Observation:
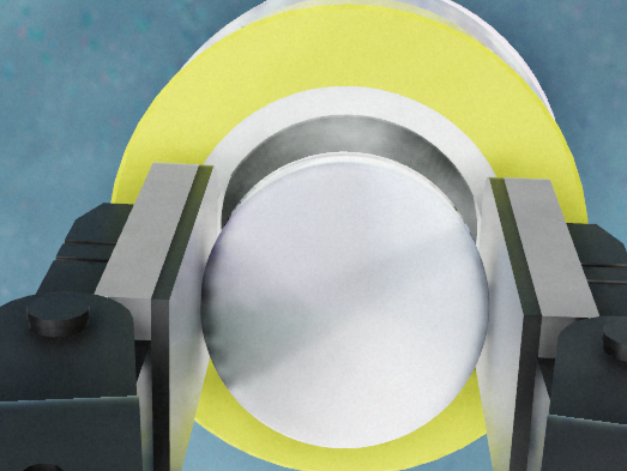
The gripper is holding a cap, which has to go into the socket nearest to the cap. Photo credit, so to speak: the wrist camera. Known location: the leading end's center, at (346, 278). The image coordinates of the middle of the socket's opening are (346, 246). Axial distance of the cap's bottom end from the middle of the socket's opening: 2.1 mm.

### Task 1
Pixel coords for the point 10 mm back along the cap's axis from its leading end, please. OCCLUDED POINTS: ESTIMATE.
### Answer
(345, 292)
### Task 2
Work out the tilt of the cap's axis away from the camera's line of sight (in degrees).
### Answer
9.2
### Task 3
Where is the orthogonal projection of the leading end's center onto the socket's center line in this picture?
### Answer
(346, 250)
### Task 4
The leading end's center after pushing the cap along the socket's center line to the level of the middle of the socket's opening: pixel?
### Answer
(346, 273)
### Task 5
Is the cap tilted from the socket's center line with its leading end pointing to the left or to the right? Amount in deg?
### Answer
0.4° left
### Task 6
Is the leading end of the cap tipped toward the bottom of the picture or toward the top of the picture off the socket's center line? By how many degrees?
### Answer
4.0° down
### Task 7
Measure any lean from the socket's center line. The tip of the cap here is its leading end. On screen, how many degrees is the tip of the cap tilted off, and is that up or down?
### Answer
4.0°, down
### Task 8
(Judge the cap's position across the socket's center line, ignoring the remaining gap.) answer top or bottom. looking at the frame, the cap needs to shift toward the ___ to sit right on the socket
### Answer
top
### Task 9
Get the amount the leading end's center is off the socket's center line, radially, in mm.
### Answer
3.2
